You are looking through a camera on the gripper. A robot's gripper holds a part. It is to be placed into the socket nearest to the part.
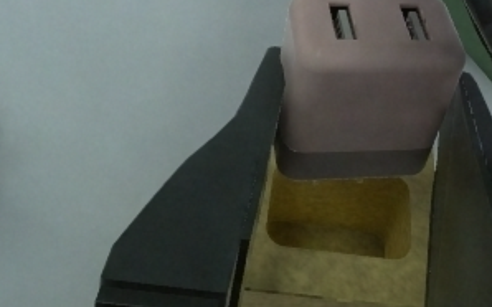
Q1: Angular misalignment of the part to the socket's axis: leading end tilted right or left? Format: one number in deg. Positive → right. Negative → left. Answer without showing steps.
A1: 1
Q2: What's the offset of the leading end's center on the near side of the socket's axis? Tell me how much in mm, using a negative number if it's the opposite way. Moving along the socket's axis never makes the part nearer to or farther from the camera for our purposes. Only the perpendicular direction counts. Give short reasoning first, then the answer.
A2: Leading end at (336, 178), socket at (340, 208)
Gap along the axis ≈ 19.8 mm
Pushed straight in, it lands at (325, 214)
Its miss has a component of 11.5 px to the near side
Scale that way ≈ 2.84 px/mm
Offset = 11.5 / 2.84 = 4.0 mm
So: 4.0
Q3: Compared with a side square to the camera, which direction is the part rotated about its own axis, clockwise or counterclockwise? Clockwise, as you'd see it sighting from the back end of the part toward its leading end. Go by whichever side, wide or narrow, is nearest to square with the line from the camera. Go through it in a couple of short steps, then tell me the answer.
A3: Across its leading end, its midline runs from (312, 179) to (359, 177)
Square to the camera, that would run from (312, 171) to (359, 185)
So it's rolled about 22° counterclockwise
So: Counterclockwise
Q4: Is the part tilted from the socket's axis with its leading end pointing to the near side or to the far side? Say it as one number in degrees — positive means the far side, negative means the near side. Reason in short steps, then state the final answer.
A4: If it were straight, the part would be seen about 35° from end-on
It's seen about 38° from end-on
Its back end leans 38 - 35 = 3° to the far side, so its leading end points to the near side
So: -3
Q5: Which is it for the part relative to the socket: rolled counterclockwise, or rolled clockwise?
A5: Counterclockwise
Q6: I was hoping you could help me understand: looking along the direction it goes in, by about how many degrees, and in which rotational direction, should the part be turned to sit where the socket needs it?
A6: 11° clockwise
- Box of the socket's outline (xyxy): [263, 158, 412, 261]
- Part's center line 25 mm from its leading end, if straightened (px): (352, 125)
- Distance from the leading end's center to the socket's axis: 5.7 mm
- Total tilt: 3 degrees
